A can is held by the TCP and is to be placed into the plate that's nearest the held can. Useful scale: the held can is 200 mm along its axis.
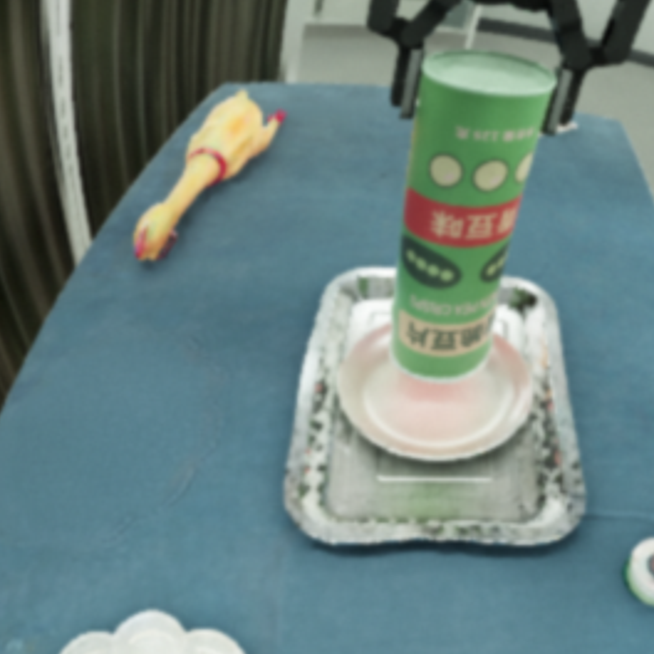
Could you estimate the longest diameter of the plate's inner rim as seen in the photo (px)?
190
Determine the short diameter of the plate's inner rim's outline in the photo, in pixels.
138
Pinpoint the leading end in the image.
[439, 348]
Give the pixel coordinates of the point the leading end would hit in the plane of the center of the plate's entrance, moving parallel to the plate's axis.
[437, 360]
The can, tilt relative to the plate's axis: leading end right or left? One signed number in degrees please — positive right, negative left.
1
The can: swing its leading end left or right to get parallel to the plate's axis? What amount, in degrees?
1° left
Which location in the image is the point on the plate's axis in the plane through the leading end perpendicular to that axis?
[438, 367]
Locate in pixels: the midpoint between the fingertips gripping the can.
[477, 123]
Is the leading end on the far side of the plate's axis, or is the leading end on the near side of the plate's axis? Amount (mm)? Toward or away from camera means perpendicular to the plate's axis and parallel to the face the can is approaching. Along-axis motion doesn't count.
Hard to tell from this view: somewhere between 15.0 mm to the far side and 26.0 mm to the far side. A closer look or another angle would help.
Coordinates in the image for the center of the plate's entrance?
[436, 378]
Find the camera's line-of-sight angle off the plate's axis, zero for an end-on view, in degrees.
45
